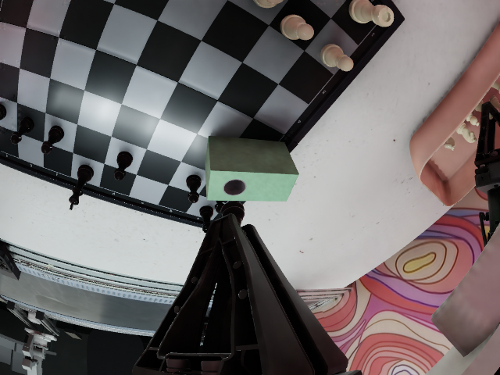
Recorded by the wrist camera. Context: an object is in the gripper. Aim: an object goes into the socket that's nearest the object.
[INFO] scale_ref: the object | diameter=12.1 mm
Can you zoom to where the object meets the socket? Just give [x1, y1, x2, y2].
[170, 140, 270, 240]
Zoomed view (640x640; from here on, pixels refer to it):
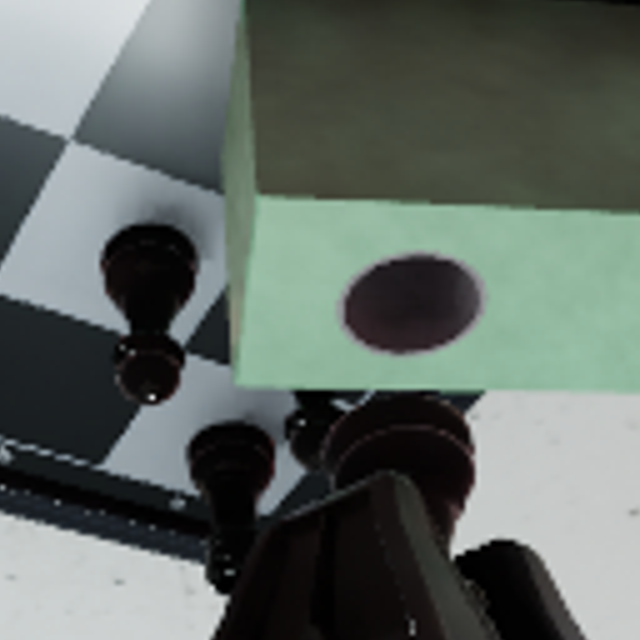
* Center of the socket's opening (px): [412, 306]
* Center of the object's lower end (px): [396, 441]
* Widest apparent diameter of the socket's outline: 138 px
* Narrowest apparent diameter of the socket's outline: 95 px
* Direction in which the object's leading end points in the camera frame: [-0.19, -0.69, 0.70]

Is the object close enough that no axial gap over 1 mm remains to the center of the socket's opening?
No
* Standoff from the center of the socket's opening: 24 mm
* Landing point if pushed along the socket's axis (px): [366, 239]

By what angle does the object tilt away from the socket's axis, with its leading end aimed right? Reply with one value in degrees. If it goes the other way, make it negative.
-1

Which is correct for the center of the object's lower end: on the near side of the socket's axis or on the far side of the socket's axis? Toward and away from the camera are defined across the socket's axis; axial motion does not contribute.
Near side

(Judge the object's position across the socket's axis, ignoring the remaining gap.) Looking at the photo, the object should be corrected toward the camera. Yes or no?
No
